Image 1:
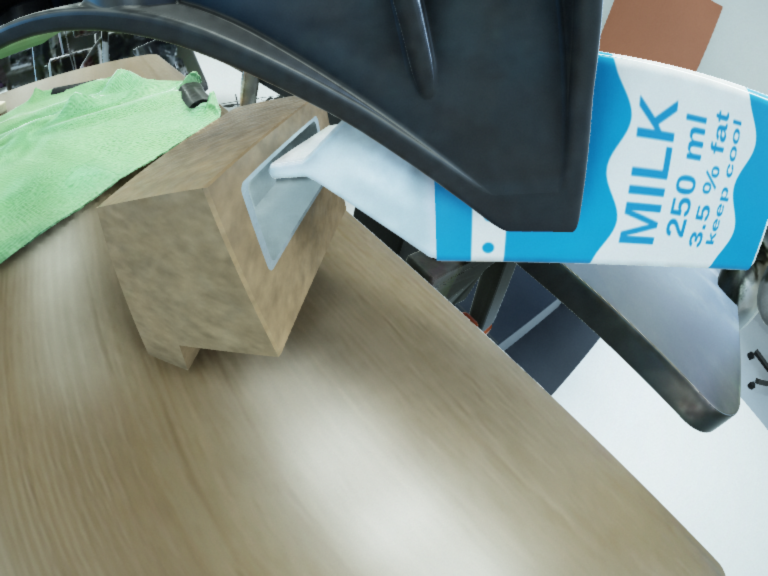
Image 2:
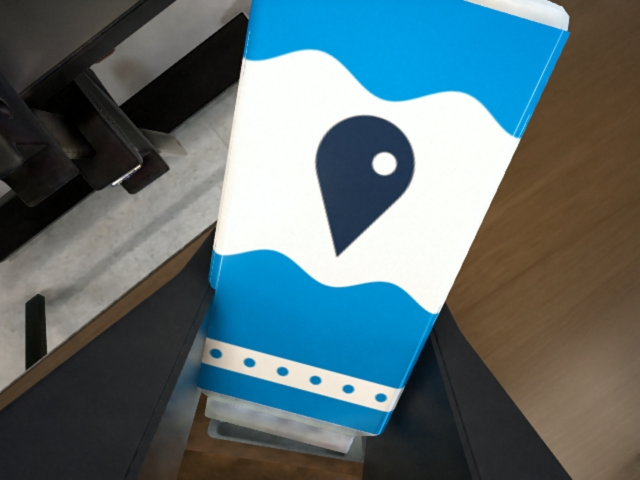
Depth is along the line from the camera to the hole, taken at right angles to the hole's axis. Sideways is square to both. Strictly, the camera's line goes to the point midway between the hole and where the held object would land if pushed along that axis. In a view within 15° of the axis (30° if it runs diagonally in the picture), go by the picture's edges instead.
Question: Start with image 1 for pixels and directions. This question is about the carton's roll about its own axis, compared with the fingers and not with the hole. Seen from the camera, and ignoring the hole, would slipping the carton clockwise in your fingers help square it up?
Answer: No
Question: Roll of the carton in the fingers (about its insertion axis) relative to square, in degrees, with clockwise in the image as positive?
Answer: 6°
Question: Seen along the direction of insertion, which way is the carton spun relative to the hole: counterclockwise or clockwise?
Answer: It's spun clockwise.
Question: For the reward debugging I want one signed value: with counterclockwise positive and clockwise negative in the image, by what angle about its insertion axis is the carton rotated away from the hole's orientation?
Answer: -7°
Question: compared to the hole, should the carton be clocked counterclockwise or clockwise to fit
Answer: counterclockwise
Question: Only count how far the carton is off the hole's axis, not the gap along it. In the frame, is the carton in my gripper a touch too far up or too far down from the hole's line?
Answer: up
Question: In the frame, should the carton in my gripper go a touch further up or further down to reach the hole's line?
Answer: down
